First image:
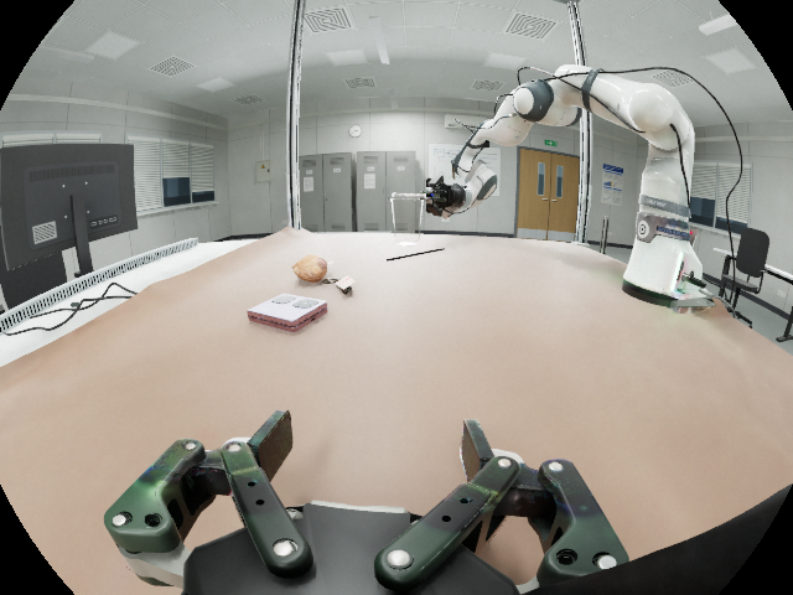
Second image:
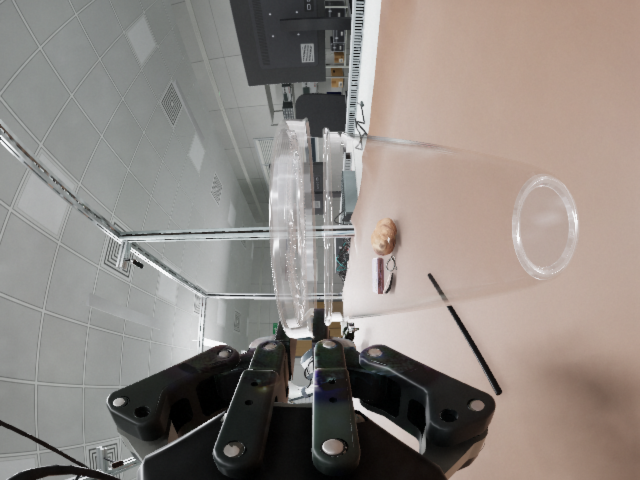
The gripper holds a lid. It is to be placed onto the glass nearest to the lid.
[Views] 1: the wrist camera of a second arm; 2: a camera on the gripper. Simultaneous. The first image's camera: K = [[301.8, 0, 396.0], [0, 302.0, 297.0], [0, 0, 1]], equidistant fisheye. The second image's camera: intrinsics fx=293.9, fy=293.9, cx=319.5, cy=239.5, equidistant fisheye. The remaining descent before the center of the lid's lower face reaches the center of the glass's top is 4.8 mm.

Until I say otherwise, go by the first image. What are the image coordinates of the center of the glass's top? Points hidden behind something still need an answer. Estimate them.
x=407, y=198

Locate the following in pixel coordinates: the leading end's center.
x=409, y=197

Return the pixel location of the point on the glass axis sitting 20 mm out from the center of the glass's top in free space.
x=407, y=192

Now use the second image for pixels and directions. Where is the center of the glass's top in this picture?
x=323, y=227

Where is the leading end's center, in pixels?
x=312, y=227

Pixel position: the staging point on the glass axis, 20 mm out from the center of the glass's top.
x=283, y=227

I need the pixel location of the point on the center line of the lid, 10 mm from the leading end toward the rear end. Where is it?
x=291, y=228

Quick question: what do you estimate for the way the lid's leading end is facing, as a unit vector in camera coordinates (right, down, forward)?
[1.00, -0.04, -0.02]

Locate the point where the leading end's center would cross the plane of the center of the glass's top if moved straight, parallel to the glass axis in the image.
x=323, y=227

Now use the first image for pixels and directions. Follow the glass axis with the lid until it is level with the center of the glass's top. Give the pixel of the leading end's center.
x=409, y=198

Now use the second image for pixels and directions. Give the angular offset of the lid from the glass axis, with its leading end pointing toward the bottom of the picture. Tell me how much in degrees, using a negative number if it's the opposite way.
-1

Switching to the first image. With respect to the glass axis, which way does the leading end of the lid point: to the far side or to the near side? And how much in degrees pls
1 degree to the far side

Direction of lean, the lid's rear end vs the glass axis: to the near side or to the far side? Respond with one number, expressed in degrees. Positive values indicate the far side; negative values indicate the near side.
-1
